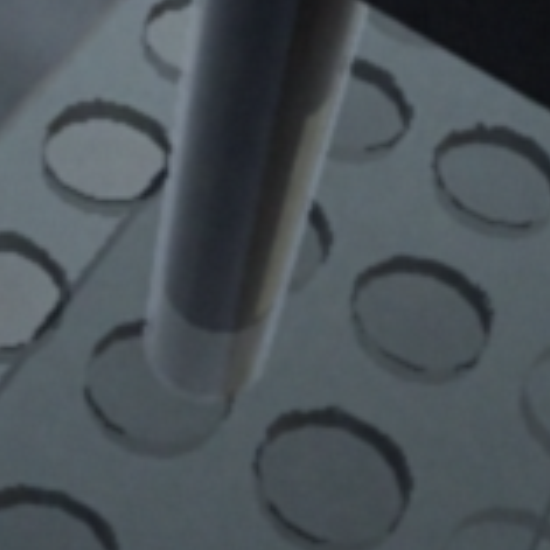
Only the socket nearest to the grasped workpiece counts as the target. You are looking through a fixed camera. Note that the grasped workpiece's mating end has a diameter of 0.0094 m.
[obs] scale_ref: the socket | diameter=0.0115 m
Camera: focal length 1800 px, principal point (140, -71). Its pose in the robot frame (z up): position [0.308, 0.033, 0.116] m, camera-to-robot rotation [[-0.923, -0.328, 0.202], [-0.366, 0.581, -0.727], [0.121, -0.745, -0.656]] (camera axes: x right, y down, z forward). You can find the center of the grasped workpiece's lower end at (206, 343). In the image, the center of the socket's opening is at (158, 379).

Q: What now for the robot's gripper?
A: Swing the grasped workpiece's top 13° away from the camera, pivoting on its lower end. Move the grasped workpiece 3.0 mm left and 1.3 mm away from the camera. Then push it straight in.
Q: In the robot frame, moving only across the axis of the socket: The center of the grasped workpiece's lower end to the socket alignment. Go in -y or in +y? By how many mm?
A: 0.8 mm -y
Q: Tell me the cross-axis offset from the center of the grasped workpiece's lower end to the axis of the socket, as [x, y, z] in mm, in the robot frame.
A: [3.1, -0.8, 0.0]
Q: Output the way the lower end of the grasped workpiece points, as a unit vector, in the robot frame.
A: [0.02, -0.23, -0.97]
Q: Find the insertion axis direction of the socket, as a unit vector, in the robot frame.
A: [0.00, 0.00, -1.00]
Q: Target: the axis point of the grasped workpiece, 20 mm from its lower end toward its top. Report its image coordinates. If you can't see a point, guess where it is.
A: (231, 225)
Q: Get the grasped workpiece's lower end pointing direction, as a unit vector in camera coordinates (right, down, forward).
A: [-0.05, 0.58, 0.81]
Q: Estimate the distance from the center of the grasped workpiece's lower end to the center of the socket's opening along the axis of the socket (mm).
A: 7.8
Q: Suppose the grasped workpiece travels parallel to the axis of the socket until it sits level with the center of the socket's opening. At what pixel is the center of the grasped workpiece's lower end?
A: (192, 402)
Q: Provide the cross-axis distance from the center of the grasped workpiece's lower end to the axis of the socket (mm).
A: 3.2
